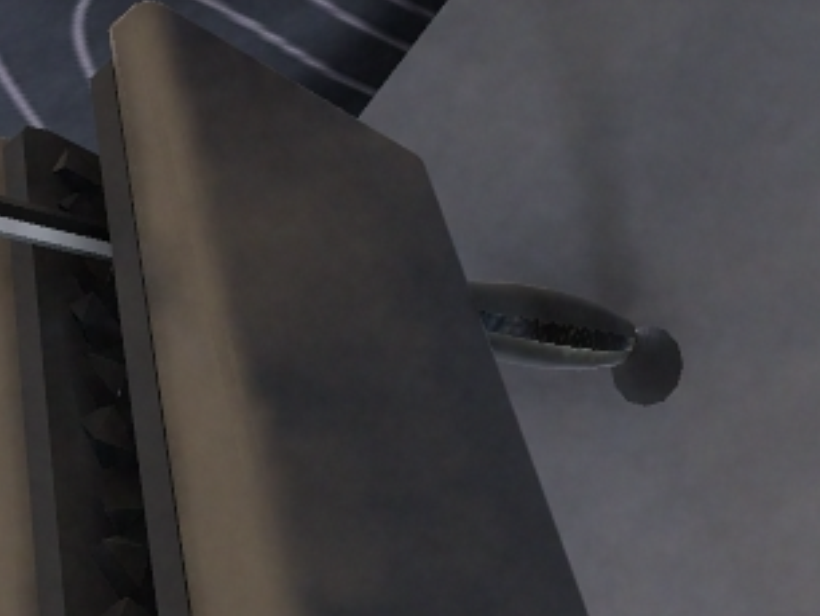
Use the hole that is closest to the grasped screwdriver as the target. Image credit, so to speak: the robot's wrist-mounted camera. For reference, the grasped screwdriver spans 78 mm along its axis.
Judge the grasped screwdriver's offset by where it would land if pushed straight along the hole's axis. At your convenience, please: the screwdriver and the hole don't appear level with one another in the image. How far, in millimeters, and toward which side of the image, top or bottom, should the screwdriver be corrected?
Toward the bottom, 1.8 mm
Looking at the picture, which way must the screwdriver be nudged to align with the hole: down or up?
Down
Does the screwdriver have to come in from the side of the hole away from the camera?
Yes
